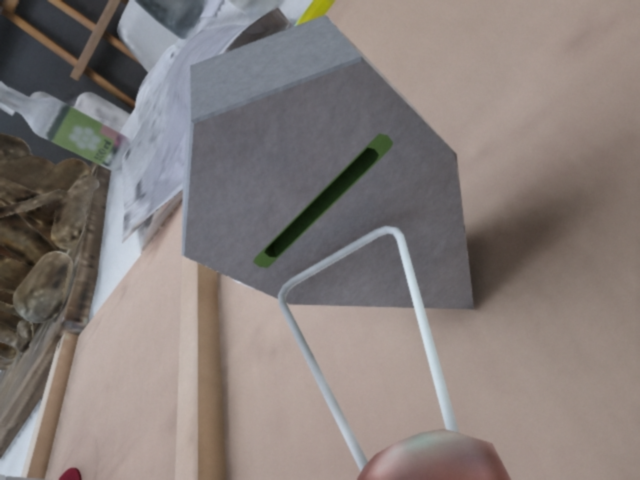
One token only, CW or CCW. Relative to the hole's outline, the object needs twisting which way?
CCW
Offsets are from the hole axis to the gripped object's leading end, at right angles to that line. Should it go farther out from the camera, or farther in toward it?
Farther in toward the camera, 13 mm.
